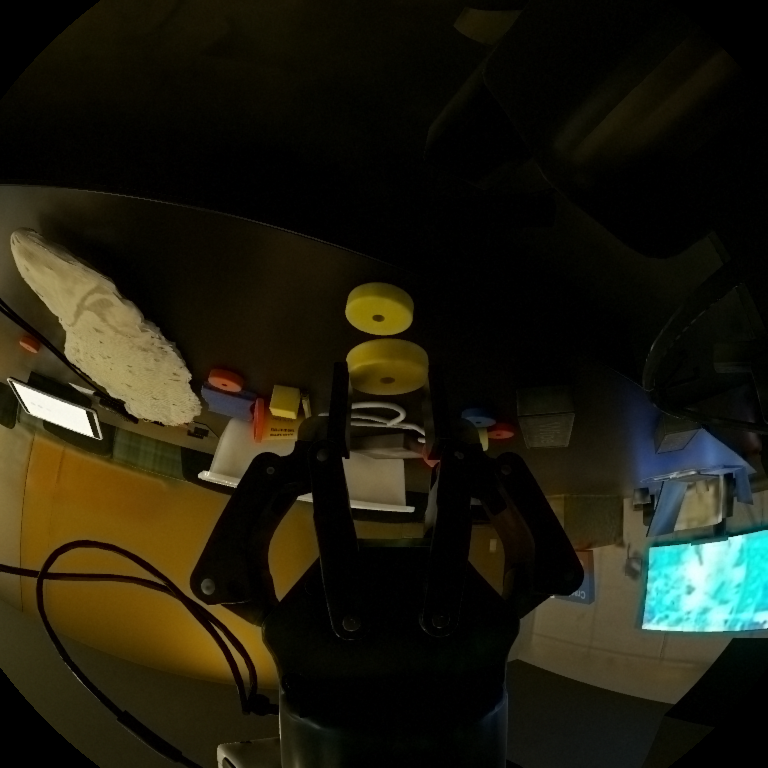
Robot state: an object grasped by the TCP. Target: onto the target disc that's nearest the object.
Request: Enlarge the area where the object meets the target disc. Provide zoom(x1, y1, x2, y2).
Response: zoom(290, 220, 520, 450)
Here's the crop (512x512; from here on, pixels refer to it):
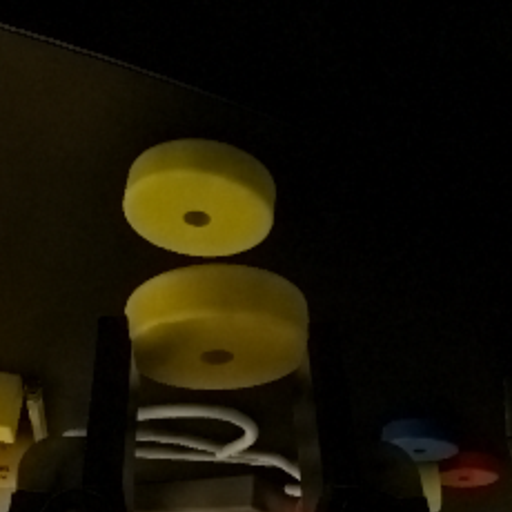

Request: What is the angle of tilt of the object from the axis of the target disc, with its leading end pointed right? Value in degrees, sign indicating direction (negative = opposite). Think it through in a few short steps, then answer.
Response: Leading end at [216, 307]
10 mm back along its center line: [217, 353]
If it were straight, that would be at [211, 353]
The difference has a component of 6.1 px right
At about 5.15 px/mm, that's 6.1 / 5.15 = 1.2 mm
Its back end leans asin(1.2 / 10) = 7° that way, so its leading end points left
So: -7

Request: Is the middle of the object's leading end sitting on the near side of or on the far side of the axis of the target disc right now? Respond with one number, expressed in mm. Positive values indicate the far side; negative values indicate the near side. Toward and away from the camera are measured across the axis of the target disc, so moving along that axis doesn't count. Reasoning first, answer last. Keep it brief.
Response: Leading end at [216, 307], target disc at [197, 219]
Gap along the axis ≈ 31.0 mm
Pushed straight on, it lands at [230, 183]
Its miss has a component of 39.6 px to the near side
Scale that way ≈ 2.48 px/mm
Offset = 39.6 / 2.48 = 16.0 mm
So: -16.0

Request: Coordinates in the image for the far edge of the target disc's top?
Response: [193, 257]

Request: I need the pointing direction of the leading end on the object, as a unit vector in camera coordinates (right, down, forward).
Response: [-0.02, -0.92, 0.40]

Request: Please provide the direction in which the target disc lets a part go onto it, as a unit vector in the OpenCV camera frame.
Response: [0.10, -0.92, 0.38]
